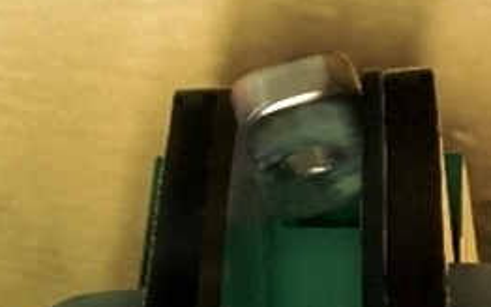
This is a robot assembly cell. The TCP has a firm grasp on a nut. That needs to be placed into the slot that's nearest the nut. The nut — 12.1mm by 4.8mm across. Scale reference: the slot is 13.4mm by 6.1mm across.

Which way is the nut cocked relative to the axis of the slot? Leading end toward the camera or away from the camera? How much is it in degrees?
away, 6°
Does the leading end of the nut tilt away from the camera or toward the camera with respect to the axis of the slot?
away
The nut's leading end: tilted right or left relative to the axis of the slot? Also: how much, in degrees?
0°
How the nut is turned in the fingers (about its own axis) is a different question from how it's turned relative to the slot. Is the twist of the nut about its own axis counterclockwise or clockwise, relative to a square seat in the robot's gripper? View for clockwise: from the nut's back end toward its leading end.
counterclockwise
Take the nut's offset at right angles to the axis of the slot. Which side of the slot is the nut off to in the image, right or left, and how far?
Left, 2.2 mm
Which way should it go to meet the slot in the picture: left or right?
Right
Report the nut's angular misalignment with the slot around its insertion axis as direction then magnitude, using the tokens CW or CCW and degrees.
CCW 18
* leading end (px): x=320, y=193
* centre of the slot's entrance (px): x=344, y=203
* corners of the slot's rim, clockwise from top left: x=284, y=178, x=408, y=177, x=406, y=228, x=280, y=228
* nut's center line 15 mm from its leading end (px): x=304, y=130
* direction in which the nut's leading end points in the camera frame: [0.12, 0.48, 0.87]
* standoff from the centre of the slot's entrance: 3.5 mm
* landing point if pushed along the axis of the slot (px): x=324, y=209
